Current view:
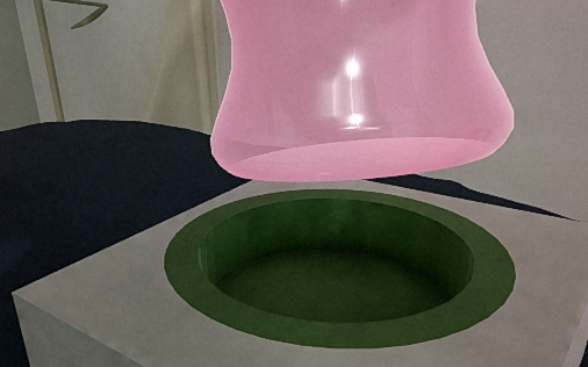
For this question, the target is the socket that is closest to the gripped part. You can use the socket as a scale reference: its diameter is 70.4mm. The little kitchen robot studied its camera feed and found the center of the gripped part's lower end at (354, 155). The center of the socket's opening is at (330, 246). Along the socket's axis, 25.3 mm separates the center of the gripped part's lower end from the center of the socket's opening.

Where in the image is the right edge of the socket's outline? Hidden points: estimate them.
(472, 253)
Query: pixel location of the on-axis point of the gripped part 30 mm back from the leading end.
(347, 24)
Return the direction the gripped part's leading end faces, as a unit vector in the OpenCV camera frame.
[0.11, 0.96, 0.26]
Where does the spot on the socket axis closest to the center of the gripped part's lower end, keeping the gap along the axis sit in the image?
(333, 154)
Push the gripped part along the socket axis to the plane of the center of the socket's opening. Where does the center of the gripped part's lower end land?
(349, 249)
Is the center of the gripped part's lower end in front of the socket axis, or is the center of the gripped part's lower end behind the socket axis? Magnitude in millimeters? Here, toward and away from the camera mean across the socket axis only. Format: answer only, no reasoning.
in front, 0.9 mm
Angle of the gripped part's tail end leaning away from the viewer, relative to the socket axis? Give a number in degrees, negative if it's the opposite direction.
9
